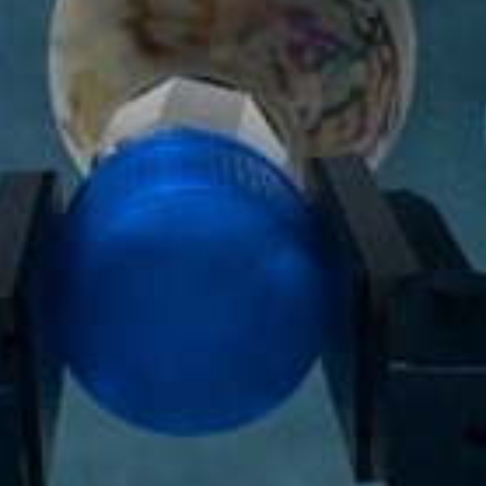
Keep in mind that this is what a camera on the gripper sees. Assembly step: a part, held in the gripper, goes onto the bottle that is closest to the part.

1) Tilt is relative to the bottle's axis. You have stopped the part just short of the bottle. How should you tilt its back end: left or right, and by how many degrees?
Left, 9°

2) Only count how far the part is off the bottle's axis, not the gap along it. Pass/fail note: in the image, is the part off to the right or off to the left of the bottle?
Off to the right

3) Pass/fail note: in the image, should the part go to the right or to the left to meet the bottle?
To the left

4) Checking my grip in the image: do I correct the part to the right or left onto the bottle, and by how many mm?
Left, 3 mm

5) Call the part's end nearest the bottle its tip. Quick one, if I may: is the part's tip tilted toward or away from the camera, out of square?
Away

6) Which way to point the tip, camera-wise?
Toward the camera.

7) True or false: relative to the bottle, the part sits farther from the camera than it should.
True

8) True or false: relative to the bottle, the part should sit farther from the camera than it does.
False

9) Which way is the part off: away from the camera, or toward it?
away
